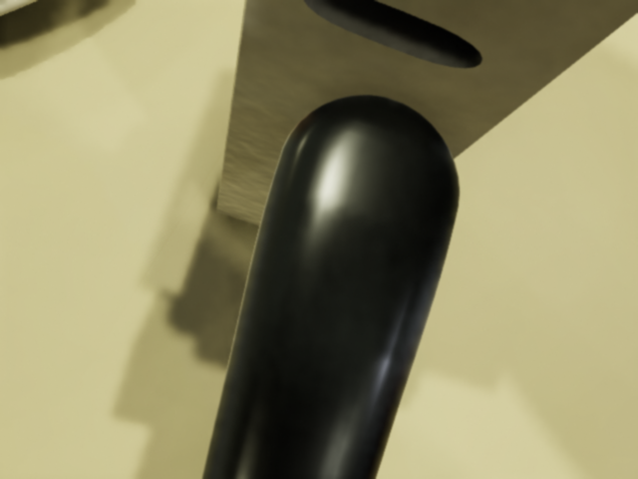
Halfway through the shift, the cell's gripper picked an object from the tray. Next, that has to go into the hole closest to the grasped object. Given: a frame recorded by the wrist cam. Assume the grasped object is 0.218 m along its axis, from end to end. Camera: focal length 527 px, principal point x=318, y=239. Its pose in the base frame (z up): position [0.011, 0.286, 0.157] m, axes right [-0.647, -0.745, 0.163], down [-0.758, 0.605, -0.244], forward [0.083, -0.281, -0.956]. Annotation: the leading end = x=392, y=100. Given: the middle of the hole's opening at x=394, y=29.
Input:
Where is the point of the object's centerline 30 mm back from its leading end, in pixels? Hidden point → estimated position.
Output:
x=327, y=357
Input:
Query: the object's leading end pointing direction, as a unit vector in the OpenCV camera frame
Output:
[0.25, -0.95, 0.19]
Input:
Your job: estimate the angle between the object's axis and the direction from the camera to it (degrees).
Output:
62.9°
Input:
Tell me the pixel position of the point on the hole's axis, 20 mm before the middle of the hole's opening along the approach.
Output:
x=355, y=175
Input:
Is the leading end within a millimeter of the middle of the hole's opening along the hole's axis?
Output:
no
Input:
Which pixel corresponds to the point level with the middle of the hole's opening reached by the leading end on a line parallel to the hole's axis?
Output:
x=410, y=30
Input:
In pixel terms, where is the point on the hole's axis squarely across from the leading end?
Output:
x=375, y=98
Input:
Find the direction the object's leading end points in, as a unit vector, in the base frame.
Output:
[0.57, -0.82, 0.09]
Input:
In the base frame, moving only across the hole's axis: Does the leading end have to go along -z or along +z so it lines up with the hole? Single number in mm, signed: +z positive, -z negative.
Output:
-1
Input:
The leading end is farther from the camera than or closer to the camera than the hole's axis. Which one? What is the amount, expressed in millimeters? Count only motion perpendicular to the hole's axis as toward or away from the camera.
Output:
closer, 1 mm
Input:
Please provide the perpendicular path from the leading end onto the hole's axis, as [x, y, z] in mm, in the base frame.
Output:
[1.5, 1.0, -0.8]
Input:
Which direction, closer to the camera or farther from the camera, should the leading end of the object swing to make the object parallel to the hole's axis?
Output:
farther
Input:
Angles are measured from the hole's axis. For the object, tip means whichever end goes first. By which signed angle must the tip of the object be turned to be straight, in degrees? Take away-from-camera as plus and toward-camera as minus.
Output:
+5.3°
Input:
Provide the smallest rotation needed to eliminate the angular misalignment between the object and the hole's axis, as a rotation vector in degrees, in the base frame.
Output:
[4, 3, -1]
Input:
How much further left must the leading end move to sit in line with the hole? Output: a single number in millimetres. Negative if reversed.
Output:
2
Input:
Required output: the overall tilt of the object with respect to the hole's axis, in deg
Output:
5.3°
